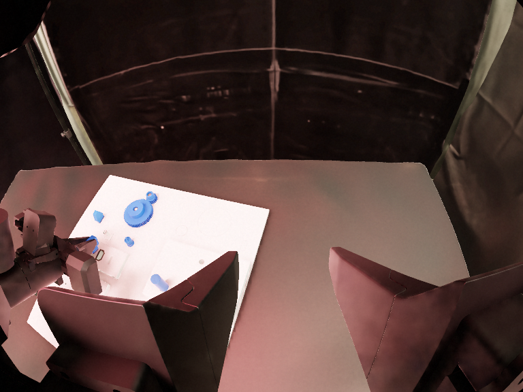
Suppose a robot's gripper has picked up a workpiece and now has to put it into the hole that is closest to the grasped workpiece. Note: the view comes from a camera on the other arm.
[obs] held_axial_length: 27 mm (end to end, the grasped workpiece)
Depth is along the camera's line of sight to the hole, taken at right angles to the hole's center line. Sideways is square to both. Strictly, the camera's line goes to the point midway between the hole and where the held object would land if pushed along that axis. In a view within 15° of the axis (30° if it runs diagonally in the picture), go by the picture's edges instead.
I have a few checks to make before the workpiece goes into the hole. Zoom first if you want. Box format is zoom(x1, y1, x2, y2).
zoom(40, 210, 140, 310)
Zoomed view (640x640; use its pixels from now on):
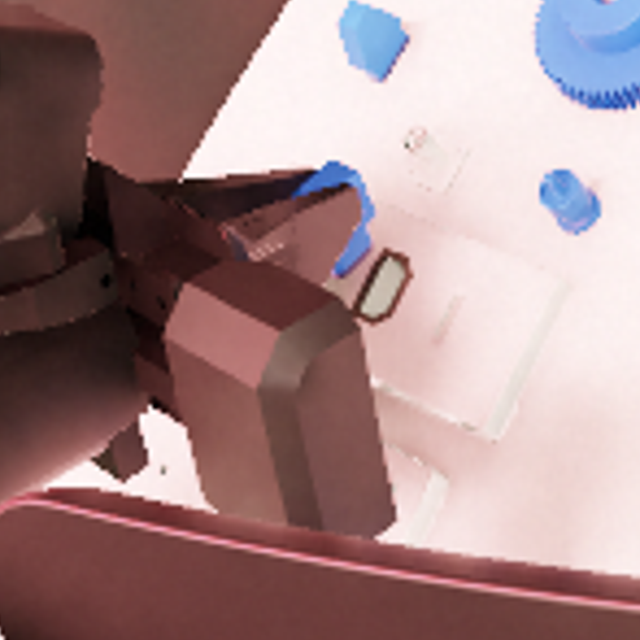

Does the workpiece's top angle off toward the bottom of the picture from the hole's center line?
No

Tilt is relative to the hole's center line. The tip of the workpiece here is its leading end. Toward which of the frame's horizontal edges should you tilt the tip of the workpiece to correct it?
Toward the top edge
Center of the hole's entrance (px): (383, 288)
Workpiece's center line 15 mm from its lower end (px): (334, 219)
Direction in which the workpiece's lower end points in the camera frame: [-0.07, 0.84, 0.53]
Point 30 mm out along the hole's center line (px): (330, 239)
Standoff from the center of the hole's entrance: 18.8 mm
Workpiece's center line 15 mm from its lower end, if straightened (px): (324, 233)
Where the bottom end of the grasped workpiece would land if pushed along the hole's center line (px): (384, 288)
